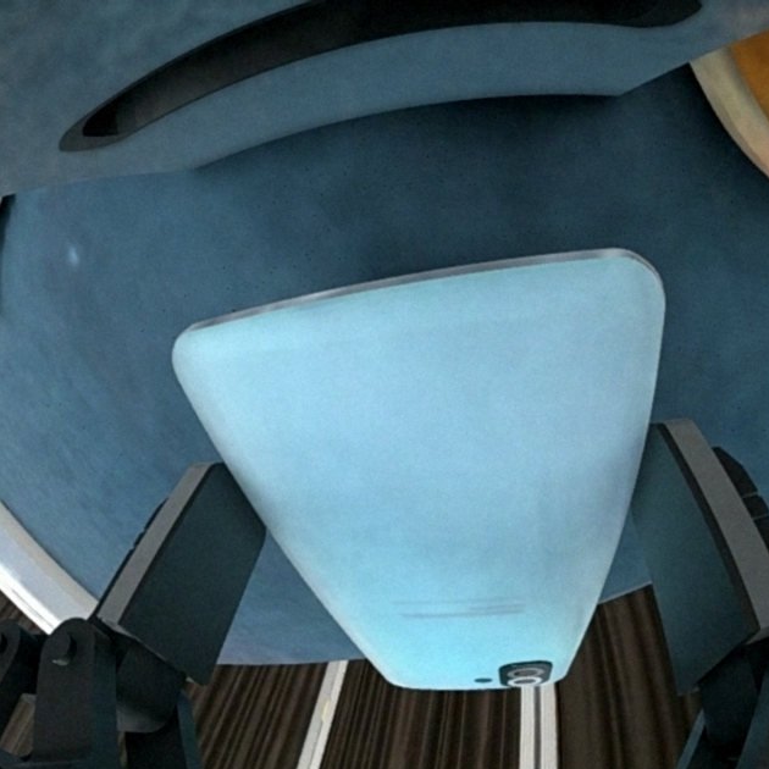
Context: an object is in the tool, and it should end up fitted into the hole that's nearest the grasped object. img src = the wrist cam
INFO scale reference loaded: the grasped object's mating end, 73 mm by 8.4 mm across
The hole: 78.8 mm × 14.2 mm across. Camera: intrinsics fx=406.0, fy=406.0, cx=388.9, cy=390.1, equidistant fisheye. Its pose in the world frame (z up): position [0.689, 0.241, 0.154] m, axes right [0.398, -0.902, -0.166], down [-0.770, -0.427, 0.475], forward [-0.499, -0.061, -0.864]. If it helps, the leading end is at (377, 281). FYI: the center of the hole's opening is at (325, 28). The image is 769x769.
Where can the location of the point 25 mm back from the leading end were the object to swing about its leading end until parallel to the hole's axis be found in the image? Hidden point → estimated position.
(407, 448)

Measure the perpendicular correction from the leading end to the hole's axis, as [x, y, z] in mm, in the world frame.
[-0.2, 0.2, 0.4]

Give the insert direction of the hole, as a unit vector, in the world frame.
[0.83, 0.55, 0.00]

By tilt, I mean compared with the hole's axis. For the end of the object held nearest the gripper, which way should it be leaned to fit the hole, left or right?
left

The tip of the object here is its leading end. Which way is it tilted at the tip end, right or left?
left

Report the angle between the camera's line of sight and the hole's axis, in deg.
65

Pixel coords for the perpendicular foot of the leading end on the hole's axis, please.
(374, 282)

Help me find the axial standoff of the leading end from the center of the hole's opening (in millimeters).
33.0

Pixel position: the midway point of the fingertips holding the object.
(430, 482)

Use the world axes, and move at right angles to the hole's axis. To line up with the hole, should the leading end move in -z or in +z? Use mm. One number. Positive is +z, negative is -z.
0.4

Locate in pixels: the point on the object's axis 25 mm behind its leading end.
(418, 437)

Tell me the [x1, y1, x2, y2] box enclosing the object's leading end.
[176, 241, 641, 335]

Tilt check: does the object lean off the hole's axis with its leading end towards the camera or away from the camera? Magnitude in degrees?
5° towards

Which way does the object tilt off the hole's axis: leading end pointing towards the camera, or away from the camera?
towards

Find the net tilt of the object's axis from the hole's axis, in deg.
7

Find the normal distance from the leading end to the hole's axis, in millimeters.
0.5
